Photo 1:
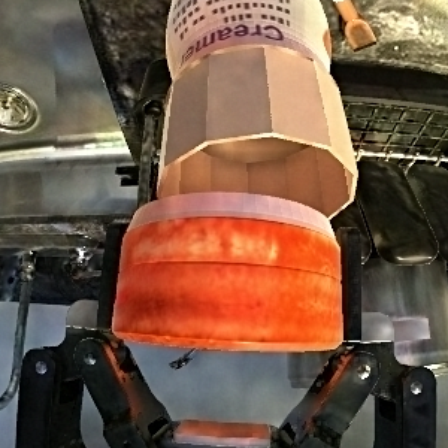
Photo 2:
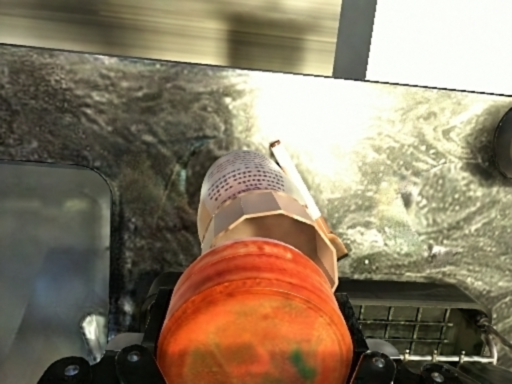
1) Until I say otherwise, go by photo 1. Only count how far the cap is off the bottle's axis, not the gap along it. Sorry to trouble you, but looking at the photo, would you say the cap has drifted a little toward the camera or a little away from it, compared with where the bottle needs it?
away
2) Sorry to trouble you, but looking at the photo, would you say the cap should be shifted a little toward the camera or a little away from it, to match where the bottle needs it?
toward
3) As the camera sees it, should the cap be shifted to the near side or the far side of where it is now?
the near side
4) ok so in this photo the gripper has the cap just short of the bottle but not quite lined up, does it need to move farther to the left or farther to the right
farther to the right
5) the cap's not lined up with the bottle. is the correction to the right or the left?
to the right
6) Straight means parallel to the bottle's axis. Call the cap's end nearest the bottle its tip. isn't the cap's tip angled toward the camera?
yes
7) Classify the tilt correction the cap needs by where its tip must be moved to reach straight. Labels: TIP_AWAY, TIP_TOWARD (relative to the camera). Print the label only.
TIP_AWAY
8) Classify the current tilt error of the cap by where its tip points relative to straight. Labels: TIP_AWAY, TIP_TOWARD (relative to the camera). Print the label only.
TIP_TOWARD
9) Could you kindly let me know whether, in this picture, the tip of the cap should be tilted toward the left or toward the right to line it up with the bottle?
The tip should be tilted toward the left.
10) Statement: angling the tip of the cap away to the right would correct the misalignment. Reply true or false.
false
